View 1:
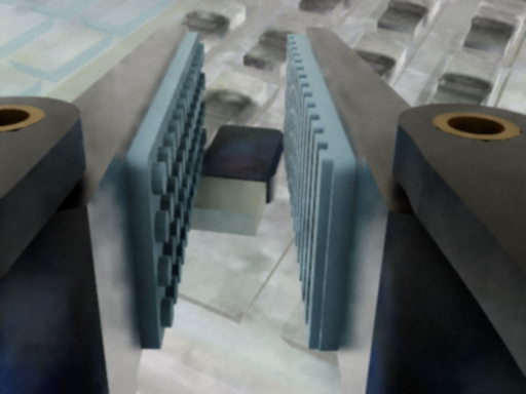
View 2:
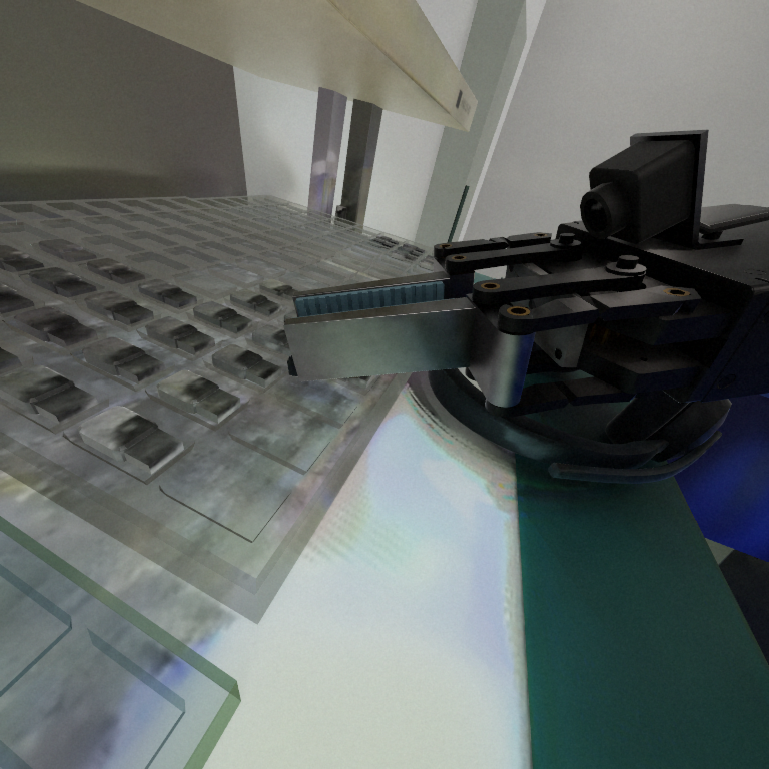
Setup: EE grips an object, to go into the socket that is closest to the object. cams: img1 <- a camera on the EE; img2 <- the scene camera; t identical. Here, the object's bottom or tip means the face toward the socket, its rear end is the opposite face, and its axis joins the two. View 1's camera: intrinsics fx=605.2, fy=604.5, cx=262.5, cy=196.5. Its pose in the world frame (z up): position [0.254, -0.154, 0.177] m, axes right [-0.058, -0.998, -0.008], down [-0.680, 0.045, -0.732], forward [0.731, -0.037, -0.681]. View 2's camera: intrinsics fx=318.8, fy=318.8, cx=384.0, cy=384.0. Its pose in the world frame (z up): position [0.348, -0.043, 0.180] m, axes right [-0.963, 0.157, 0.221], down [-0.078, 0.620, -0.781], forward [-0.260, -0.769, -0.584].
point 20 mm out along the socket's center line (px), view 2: x=324, y=358
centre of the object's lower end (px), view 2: x=326, y=370
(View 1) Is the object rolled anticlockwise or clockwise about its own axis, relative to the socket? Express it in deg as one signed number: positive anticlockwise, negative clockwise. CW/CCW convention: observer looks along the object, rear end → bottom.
17
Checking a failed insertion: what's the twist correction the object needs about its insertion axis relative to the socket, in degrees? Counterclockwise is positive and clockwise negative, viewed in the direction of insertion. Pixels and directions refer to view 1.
-17°
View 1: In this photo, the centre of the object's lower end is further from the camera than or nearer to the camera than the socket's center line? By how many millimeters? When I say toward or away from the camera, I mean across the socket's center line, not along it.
nearer, 1.7 mm
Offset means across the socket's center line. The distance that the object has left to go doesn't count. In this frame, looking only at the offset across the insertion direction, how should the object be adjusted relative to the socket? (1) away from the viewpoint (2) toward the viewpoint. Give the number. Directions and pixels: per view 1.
1
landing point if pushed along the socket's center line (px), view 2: x=323, y=395
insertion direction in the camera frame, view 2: [-0.22, 0.78, 0.58]
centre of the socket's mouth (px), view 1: x=239, y=238
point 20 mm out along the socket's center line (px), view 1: x=235, y=162
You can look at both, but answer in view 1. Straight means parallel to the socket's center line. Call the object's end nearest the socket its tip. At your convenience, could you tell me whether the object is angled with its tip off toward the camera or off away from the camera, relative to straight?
Toward
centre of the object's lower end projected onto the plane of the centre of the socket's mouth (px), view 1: x=240, y=244
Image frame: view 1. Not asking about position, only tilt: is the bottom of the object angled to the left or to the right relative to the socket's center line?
left
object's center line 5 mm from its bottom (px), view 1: x=237, y=170
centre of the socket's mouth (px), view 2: x=319, y=395
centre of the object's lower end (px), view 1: x=238, y=193
